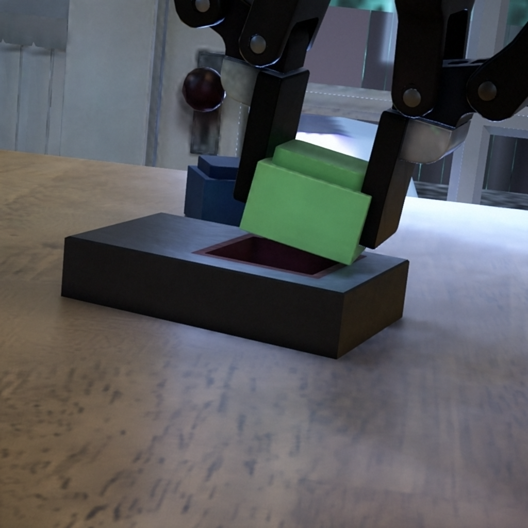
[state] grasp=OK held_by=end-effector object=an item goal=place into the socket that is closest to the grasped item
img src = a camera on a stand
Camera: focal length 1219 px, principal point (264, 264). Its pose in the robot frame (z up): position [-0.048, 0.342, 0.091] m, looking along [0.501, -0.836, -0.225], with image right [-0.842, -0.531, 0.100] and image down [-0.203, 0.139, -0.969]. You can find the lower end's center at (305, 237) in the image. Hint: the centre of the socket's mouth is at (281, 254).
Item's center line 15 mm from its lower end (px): (320, 186)
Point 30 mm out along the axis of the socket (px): (292, 148)
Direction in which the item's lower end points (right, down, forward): [-0.27, 0.93, 0.24]
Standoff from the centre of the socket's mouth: 5.8 mm
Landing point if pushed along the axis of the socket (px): (303, 258)

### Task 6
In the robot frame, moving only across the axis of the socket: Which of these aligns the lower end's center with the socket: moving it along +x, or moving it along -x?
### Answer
+x

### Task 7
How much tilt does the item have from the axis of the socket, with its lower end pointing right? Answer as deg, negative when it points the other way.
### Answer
-10

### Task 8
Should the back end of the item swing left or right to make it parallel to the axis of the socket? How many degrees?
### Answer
10 deg left

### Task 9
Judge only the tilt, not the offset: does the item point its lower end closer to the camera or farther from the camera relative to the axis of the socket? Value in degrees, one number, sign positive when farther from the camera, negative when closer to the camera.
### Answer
1

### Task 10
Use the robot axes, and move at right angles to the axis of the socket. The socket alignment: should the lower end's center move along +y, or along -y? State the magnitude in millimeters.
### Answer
1.8 mm +y

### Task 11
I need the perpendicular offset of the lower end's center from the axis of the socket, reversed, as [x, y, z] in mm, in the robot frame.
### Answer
[6.3, 1.8, 0.0]

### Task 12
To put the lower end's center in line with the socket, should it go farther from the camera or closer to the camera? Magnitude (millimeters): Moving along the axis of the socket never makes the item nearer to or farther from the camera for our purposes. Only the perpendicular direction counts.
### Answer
1.6 mm farther

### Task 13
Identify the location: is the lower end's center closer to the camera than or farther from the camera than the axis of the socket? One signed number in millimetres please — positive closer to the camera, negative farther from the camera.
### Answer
1.6

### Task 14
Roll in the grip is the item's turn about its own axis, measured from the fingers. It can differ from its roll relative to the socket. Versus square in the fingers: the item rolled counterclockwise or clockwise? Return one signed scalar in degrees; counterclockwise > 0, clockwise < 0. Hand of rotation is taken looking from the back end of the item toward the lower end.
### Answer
9

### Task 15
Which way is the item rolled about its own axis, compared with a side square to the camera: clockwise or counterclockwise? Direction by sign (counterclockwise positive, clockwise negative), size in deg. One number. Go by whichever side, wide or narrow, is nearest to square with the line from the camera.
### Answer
-9

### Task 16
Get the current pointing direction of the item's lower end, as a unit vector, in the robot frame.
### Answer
[0.16, 0.07, -0.99]

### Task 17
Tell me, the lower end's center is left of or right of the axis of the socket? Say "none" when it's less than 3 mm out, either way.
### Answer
Right

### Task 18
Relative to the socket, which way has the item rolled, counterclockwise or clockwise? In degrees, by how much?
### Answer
11 deg counterclockwise

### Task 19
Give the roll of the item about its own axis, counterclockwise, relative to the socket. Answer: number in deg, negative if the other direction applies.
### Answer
11
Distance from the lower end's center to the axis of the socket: 6.5 mm
